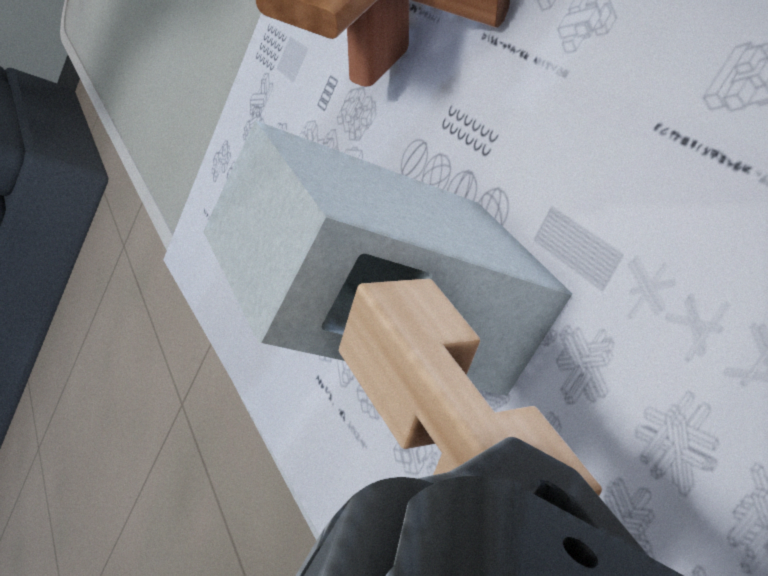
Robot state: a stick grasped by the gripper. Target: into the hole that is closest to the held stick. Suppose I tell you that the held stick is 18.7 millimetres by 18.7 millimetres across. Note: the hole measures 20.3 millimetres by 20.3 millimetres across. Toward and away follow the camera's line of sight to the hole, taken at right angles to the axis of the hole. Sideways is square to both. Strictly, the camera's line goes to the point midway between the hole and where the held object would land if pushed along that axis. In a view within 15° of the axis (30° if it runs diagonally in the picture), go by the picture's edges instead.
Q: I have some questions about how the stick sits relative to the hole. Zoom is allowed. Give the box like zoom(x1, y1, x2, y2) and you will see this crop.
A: zoom(230, 190, 560, 520)
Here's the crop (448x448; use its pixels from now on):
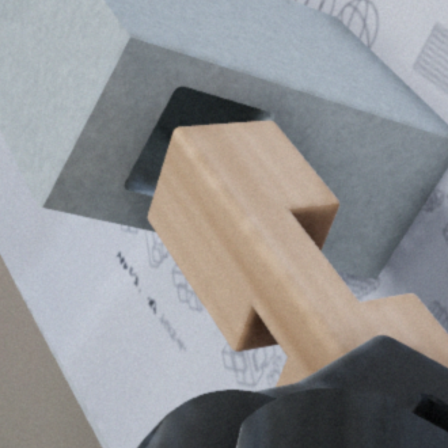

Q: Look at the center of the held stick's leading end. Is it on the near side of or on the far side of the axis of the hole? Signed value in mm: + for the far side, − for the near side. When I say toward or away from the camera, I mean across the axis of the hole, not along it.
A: -1.7

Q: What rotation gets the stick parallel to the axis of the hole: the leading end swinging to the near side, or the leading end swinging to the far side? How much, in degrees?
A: Far side, 7.4 deg

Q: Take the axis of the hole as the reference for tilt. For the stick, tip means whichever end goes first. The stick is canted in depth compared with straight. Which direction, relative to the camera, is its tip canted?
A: Toward the camera

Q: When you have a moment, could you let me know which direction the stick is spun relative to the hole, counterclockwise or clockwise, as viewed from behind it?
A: Counterclockwise
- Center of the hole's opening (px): (200, 151)
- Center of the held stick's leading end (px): (208, 167)
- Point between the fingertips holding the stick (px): (379, 424)
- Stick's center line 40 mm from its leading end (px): (338, 345)
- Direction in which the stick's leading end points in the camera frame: [-0.45, -0.59, 0.67]
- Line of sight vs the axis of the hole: 40.9 deg
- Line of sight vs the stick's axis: 49.1 deg
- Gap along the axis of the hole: 6.5 mm
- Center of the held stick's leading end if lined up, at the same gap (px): (215, 172)
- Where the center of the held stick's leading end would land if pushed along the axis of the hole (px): (193, 146)
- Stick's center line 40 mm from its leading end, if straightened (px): (323, 328)
